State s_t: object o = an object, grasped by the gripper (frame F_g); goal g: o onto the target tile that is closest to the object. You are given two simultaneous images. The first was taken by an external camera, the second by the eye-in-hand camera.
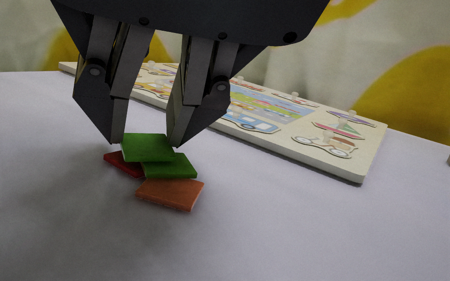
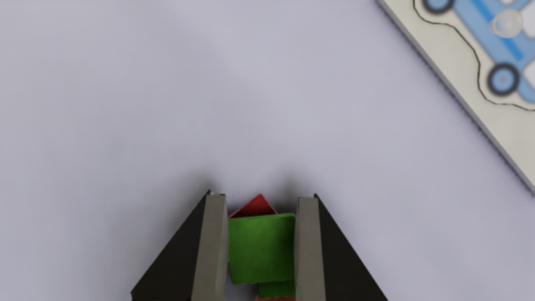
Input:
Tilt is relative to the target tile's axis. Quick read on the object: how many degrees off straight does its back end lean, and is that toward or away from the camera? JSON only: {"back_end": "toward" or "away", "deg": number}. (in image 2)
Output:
{"back_end": "away", "deg": 6}
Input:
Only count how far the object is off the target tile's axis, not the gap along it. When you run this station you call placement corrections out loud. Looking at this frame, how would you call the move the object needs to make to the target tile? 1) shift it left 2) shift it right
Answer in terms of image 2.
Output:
2
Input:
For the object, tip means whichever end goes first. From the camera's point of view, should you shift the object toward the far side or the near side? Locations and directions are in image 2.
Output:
The far side
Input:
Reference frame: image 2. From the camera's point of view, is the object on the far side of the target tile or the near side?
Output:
The near side
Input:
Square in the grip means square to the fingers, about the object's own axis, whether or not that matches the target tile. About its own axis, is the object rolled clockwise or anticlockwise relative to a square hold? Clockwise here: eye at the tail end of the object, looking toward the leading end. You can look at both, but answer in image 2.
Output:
Anticlockwise
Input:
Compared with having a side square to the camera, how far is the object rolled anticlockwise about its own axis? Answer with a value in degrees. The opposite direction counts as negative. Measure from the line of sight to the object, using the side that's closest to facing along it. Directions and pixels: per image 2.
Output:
+9
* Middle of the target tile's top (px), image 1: x=167, y=161
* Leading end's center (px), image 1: x=146, y=149
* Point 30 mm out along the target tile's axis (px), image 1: x=176, y=106
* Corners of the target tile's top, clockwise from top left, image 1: x=137, y=150, x=184, y=152, x=198, y=173, x=146, y=172
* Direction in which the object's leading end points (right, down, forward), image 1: [-0.21, 0.88, 0.42]
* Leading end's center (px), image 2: x=262, y=247
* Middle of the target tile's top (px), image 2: x=289, y=265
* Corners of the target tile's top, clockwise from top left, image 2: x=252, y=235, x=321, y=229, x=325, y=293, x=258, y=299
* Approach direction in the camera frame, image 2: [-0.02, -0.18, 0.98]
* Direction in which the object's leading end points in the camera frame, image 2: [0.01, -0.27, 0.96]
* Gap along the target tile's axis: 3 mm
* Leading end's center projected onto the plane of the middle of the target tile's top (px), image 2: x=262, y=244
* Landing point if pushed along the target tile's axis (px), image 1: x=145, y=153
